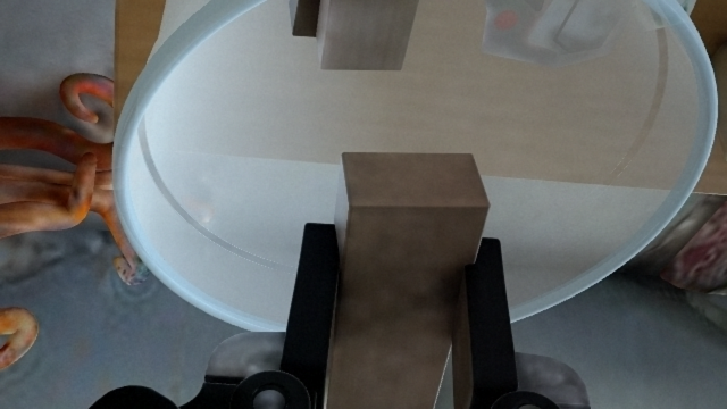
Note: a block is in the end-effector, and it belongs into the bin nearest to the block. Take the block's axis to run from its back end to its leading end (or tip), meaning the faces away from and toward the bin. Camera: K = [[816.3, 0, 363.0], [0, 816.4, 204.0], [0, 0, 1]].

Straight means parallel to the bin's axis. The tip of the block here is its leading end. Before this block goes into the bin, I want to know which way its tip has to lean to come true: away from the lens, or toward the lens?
Toward the lens

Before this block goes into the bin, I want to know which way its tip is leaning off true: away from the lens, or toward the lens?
Away from the lens

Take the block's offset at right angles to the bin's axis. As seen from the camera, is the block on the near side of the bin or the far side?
far

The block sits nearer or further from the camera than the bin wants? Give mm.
Further, 21 mm.

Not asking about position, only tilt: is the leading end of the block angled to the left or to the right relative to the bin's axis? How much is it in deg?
left, 1.4°

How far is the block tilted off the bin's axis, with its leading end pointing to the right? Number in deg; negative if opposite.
-1.4

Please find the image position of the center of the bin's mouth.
[419, 198]

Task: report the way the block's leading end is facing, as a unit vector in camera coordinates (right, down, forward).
[-0.12, -0.67, 0.73]

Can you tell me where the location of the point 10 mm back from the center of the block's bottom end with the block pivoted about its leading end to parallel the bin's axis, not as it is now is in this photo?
[389, 330]

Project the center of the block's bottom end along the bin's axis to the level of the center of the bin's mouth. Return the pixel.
[379, 265]
